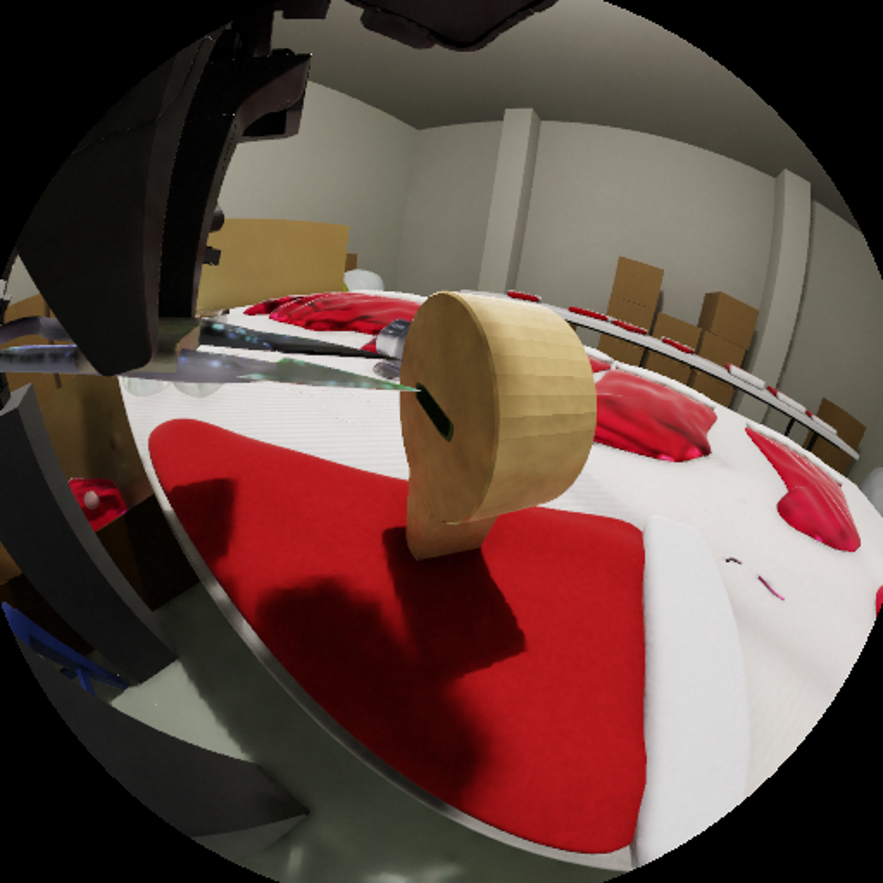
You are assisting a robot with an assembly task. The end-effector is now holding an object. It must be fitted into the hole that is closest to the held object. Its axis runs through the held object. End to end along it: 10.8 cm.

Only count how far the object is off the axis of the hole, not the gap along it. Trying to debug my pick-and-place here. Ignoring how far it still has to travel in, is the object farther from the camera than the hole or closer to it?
Closer
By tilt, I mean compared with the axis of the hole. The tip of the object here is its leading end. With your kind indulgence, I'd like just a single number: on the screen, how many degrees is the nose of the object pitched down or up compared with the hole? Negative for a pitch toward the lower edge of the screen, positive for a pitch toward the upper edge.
-9°
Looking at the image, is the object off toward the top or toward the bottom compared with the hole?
It's off toward the top of the image.
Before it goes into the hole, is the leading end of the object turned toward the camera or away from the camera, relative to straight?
away
